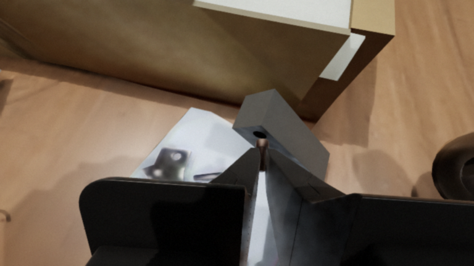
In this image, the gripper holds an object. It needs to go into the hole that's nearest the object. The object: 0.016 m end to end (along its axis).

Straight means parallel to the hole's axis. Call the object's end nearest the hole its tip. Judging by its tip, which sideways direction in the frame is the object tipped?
Left
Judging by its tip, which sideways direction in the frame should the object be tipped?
Right
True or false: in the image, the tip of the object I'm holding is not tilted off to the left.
False
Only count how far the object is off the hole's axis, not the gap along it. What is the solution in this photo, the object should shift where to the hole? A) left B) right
A
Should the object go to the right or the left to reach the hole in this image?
The left
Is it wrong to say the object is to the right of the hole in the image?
No
